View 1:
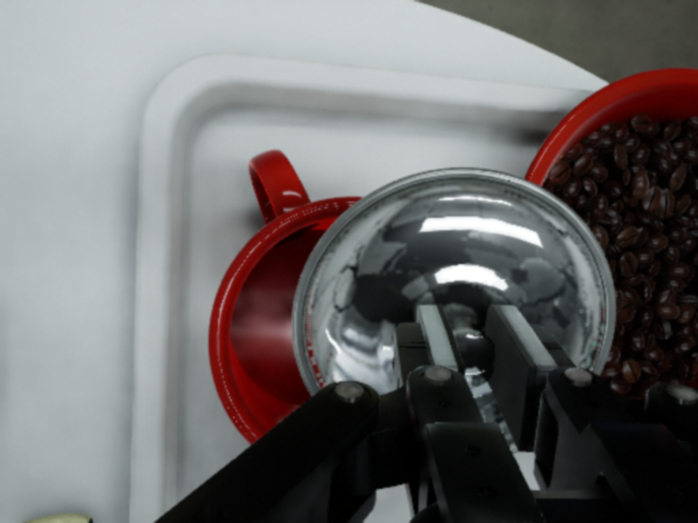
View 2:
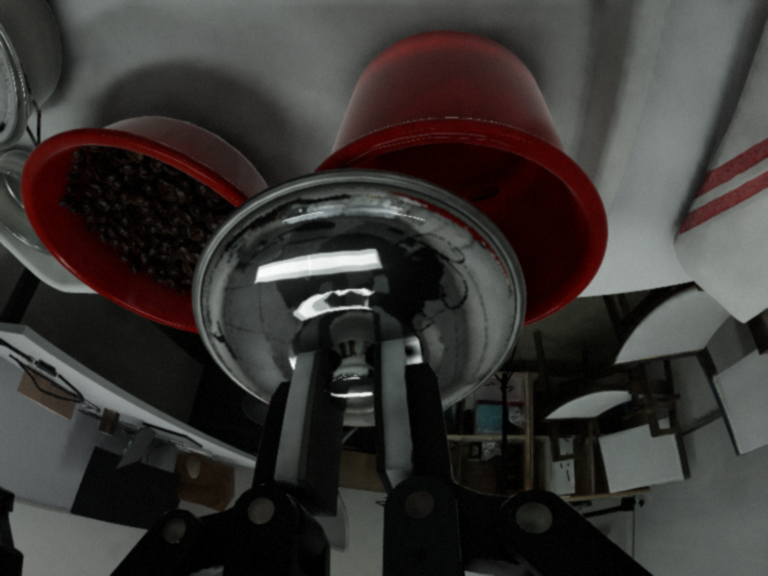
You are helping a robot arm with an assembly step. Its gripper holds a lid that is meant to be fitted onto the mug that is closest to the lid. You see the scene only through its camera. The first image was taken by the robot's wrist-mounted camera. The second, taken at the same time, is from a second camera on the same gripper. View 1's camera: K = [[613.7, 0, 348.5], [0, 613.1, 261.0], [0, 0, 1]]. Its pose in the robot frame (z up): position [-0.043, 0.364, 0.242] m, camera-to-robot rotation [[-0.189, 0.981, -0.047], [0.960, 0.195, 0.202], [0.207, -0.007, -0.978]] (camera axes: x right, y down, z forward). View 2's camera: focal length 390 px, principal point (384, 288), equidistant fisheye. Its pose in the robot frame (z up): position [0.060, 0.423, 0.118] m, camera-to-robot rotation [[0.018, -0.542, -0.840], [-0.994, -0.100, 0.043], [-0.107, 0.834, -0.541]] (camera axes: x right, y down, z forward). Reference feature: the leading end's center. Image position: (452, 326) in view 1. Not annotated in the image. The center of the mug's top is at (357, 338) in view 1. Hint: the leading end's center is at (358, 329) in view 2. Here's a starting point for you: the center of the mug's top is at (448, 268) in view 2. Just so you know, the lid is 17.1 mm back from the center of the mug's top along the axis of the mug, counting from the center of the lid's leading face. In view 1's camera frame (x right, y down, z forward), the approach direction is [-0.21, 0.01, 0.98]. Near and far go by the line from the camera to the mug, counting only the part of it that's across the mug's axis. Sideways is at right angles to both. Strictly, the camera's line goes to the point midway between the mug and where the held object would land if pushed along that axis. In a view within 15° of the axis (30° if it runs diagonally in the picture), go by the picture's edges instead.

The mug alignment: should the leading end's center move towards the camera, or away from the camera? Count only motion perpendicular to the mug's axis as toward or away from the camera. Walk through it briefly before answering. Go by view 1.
View 1: leading end at (452, 326), mug at (357, 338)
View 2: leading end at (358, 329), mug at (448, 268)
Let g be the gap along the axis, d the offset away from view 1's camera, and s the offset downward in view 1
s ≈ -13.3 mm
In view 1 it looks 23.4 mm out along the axis: 0.25 g + 0.96 d + 0.13 s = 23.4
In view 2 it looks 17.4 mm out along the axis: 0.81 g - 0.18 d - 0.56 s = 17.4
Solving: g = 17.1 mm, d = 21.7 mm
Answer: towards
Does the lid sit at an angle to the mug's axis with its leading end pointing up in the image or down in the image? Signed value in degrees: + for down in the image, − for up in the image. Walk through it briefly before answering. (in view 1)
Leading end at (452, 326)
20 mm back along its center line: (465, 356)
If it were straight, that would be at (480, 333)
The difference has a component of 26.1 px down in the image
At about 3.77 px/mm, that's 26.1 / 3.77 = 6.9 mm
Its rear end leans asin(6.9 / 20) = 20° that way, so its leading end points up in the image
Answer: -20
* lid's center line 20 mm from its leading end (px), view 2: (356, 385)
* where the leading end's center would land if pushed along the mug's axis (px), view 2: (366, 279)
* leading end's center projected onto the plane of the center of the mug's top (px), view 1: (432, 321)
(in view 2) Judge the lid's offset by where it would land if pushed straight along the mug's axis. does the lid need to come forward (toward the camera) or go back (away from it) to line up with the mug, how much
forward, 9.3 mm
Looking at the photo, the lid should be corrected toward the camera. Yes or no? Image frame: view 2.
Yes
